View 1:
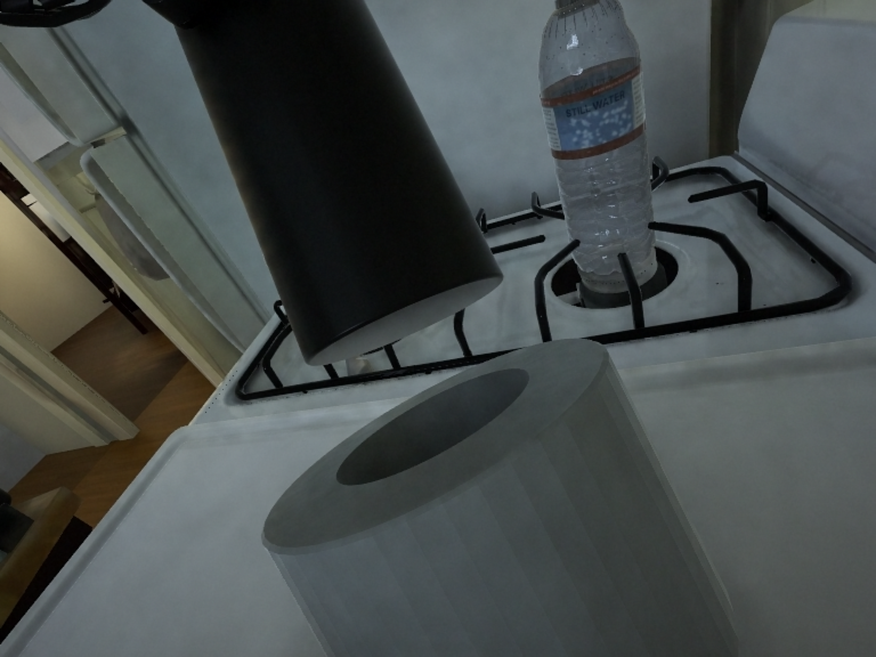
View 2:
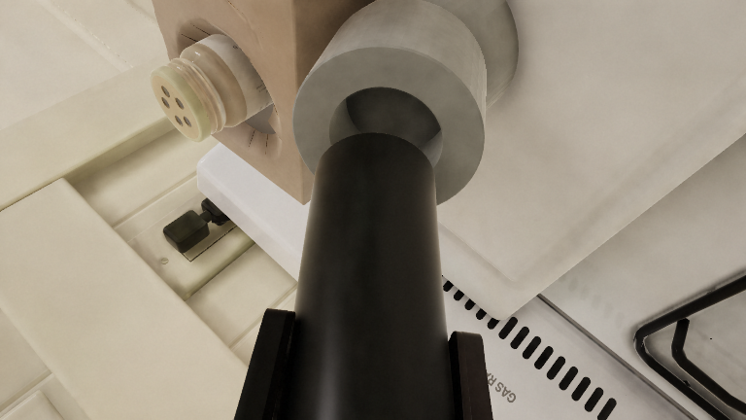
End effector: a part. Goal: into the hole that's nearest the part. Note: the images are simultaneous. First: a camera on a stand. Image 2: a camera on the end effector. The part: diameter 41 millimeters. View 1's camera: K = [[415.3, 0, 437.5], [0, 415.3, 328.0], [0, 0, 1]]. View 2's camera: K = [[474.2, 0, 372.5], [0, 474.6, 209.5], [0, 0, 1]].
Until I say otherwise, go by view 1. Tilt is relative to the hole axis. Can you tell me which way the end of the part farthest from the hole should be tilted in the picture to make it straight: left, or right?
Left
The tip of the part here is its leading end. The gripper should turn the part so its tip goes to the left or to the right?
So the tip goes to the right.
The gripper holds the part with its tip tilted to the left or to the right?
The tip is tilted to the left.
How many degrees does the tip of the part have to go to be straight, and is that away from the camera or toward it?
9°, away from the camera
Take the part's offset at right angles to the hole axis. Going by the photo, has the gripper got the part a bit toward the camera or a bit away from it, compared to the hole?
A bit toward the camera, 1 mm.
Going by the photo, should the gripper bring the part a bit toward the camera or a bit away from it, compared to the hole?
A bit away from the camera, 1 mm.
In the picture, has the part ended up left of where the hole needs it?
No
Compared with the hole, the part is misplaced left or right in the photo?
Right
